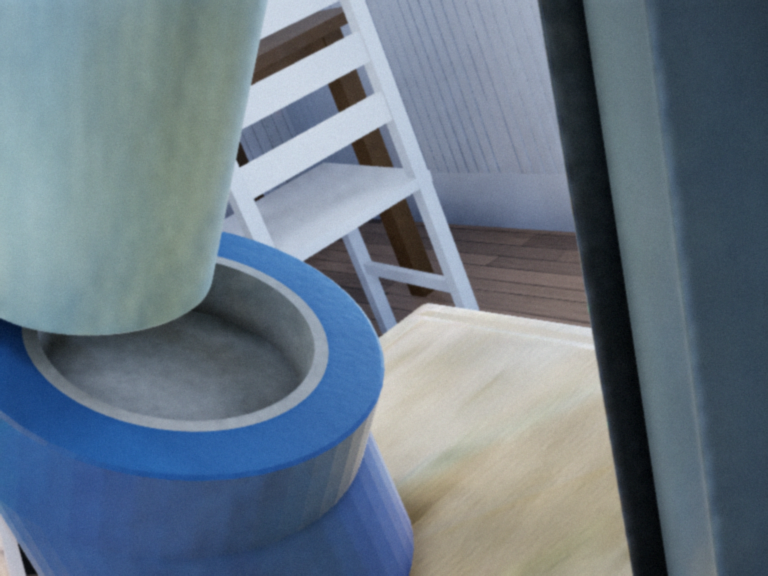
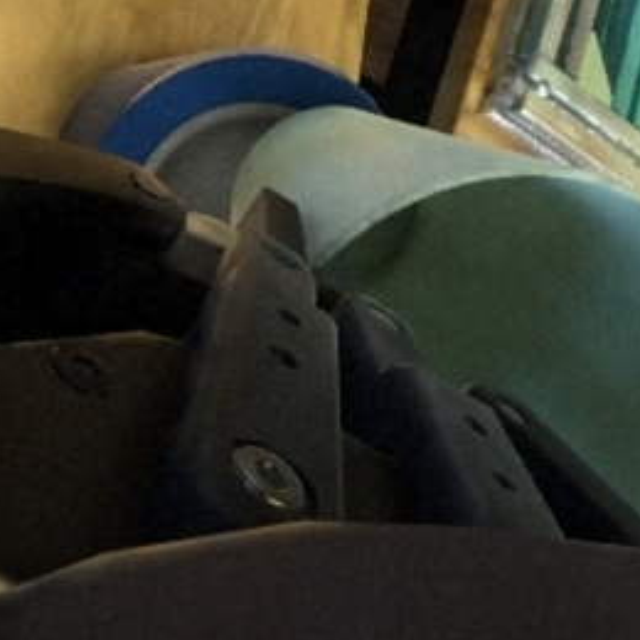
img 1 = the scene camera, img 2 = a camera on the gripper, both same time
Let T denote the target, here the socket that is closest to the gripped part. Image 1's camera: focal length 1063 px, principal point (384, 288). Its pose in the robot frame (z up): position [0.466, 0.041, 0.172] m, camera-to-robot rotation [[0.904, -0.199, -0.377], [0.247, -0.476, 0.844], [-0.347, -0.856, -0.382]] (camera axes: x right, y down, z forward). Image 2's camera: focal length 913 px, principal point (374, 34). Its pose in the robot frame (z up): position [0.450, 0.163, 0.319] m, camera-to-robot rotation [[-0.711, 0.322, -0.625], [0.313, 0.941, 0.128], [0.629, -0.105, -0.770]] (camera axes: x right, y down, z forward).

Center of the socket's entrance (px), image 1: (180, 329)
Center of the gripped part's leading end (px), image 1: (92, 279)
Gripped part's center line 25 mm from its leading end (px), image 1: (92, 180)
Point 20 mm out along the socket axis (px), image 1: (190, 259)
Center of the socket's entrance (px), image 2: (253, 223)
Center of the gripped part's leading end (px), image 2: (327, 199)
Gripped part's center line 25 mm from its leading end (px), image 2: (347, 227)
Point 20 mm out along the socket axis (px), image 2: (253, 244)
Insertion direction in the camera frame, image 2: [-0.12, -0.09, 0.99]
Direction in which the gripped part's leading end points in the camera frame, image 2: [-0.26, -0.12, 0.96]
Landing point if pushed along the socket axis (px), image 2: (326, 193)
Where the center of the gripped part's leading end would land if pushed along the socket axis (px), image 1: (90, 301)

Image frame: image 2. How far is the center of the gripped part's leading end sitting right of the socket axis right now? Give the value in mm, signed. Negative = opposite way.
22

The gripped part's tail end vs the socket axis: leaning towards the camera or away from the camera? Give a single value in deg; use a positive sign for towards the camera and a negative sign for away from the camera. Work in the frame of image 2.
-3

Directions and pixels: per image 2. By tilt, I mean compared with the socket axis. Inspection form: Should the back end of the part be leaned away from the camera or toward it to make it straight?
The back end should be leaned 3° toward the camera.

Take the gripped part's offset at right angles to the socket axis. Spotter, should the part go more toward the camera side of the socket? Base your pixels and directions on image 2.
No

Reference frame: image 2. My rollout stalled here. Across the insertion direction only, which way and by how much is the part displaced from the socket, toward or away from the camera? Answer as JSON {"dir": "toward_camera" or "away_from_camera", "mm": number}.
{"dir": "toward_camera", "mm": 6}

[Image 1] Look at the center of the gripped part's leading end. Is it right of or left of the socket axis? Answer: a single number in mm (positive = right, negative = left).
-22
